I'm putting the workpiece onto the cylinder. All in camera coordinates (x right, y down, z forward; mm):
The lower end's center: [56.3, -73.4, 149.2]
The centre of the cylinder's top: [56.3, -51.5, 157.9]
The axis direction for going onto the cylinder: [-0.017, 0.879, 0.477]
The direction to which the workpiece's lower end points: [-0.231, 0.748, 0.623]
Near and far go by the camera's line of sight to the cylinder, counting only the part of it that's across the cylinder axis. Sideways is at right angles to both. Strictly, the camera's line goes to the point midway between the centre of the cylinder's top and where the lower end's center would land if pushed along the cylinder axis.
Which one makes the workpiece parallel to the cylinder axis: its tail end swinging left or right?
Left
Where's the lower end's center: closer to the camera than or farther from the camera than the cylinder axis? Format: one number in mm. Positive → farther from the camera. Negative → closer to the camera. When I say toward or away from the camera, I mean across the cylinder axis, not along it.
2.6
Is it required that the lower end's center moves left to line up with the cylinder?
No
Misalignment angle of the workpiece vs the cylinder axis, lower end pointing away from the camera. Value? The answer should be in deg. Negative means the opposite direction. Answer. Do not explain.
6.5
